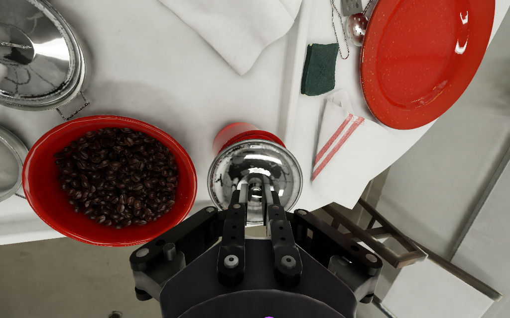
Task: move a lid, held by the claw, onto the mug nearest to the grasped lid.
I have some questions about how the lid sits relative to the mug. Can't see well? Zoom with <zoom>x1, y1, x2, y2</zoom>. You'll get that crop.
<zoom>170, 70, 350, 250</zoom>
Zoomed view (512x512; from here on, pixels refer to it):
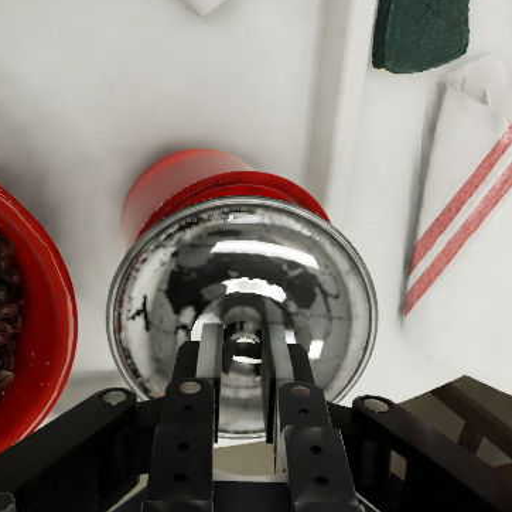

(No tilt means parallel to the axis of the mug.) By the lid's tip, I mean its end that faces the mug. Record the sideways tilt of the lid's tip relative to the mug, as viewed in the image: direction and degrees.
Right, 16°

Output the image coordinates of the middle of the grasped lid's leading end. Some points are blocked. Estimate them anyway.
(242, 324)

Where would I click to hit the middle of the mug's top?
(239, 284)

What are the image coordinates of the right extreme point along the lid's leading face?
(377, 323)

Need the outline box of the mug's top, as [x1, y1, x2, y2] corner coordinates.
[127, 175, 340, 377]

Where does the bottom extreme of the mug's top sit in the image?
(239, 378)

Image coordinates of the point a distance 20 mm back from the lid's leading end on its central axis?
(243, 354)

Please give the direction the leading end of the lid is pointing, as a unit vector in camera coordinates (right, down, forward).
[-0.01, -0.35, 0.94]

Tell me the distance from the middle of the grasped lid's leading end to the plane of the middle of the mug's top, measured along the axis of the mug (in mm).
34.0 mm

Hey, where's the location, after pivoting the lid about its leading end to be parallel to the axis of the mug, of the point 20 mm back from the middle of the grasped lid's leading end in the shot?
(260, 354)

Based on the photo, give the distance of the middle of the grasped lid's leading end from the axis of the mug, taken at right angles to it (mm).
9.0 mm
